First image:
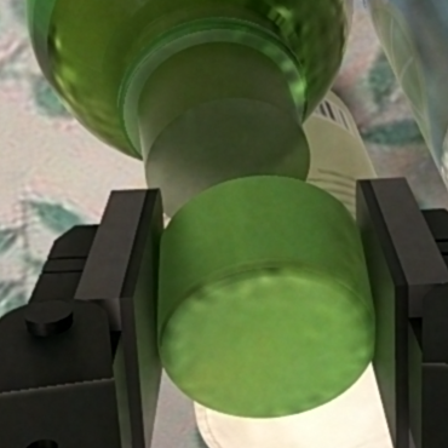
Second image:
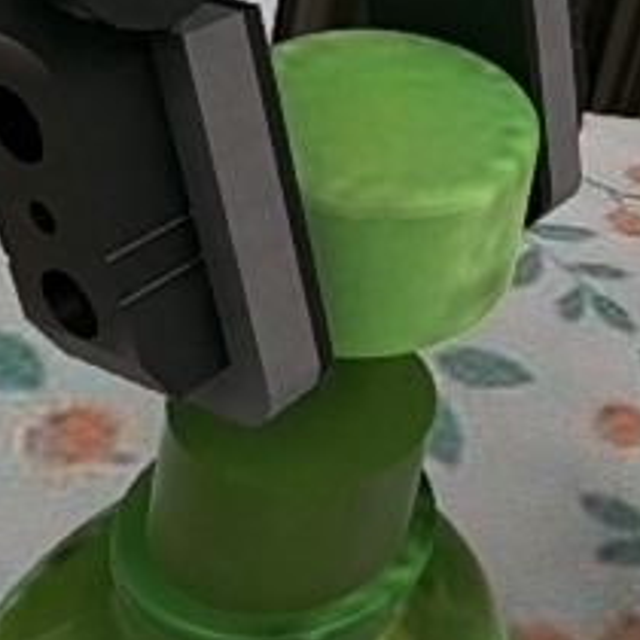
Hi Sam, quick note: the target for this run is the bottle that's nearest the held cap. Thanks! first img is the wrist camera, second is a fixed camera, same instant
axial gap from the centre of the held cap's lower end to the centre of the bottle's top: 19.1 mm
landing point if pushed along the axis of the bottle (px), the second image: (334, 394)
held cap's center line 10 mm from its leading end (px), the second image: (376, 173)
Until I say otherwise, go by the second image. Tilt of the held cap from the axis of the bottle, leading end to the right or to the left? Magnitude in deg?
3° right
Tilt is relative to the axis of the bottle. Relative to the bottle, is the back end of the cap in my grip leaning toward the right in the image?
No
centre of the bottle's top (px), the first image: (228, 168)
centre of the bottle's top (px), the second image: (308, 395)
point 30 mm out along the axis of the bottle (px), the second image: (355, 160)
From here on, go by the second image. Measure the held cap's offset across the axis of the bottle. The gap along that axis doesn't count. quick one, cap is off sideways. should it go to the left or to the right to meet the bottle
to the left
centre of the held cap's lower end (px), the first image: (260, 255)
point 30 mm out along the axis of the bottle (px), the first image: (258, 301)
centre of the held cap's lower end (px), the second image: (365, 250)
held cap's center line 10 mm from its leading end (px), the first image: (265, 305)
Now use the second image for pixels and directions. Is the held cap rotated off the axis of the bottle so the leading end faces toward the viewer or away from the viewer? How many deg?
5° away
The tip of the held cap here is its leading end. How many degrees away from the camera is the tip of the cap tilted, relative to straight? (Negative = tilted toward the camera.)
5°
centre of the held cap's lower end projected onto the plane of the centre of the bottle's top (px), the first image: (241, 175)
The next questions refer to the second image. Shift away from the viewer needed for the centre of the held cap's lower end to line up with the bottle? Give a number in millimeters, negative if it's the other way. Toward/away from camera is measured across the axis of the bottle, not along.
-0.4
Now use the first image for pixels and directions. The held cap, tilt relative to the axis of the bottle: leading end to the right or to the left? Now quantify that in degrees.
6° right
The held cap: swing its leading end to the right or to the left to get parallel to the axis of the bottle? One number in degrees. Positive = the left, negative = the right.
6
